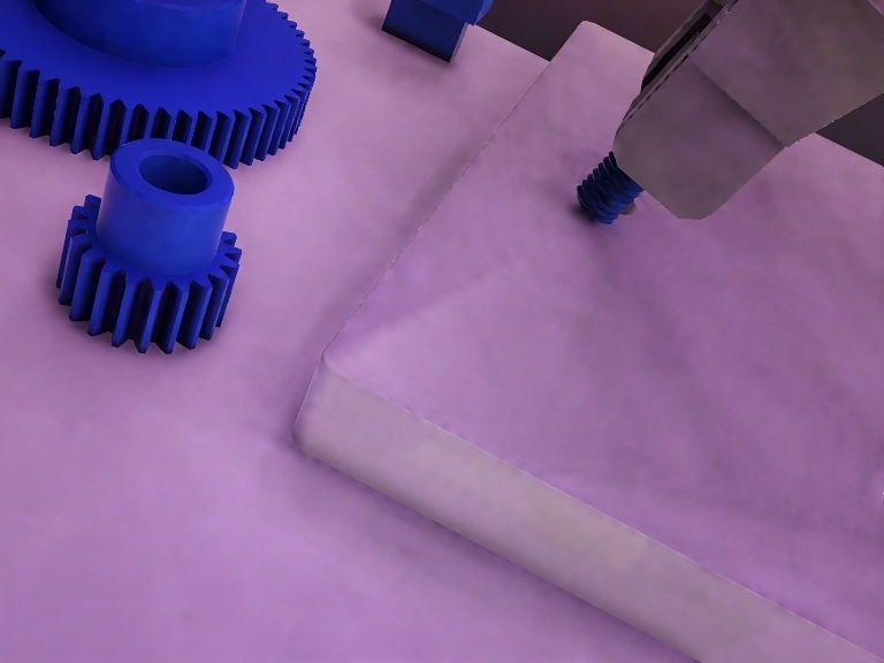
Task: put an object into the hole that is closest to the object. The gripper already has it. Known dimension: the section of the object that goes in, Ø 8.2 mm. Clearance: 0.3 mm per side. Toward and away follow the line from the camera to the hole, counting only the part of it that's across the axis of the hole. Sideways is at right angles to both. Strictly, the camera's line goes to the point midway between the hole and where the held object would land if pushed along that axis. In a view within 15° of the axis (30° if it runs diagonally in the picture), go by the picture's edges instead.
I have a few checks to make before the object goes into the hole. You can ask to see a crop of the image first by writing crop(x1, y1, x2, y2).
crop(480, 150, 630, 300)
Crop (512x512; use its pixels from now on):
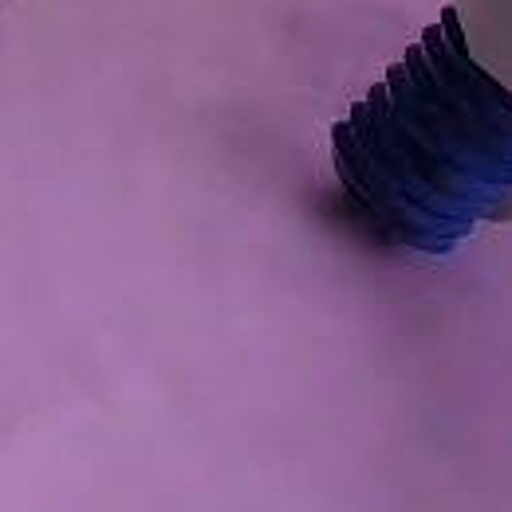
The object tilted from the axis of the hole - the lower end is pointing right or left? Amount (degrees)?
16° left
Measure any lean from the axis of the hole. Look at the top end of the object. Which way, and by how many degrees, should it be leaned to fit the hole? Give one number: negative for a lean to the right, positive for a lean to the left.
+16°
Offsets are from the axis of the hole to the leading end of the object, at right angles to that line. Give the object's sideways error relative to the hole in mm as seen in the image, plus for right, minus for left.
-1.9 mm
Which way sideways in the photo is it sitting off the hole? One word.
left
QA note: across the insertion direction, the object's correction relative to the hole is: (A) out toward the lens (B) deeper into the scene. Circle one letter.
B
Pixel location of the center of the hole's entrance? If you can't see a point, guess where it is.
[449, 163]
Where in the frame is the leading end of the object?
[389, 191]
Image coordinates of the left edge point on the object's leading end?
[324, 133]
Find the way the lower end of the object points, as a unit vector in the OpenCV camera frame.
[-0.58, 0.61, 0.54]
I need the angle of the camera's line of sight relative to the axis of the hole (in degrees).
64
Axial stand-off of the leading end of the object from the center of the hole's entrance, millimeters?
1.3 mm
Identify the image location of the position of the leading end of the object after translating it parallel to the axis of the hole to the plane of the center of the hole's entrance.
[377, 213]
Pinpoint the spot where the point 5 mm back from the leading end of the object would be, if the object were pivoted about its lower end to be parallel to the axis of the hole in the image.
[434, 105]
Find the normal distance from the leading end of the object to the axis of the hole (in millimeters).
8.7
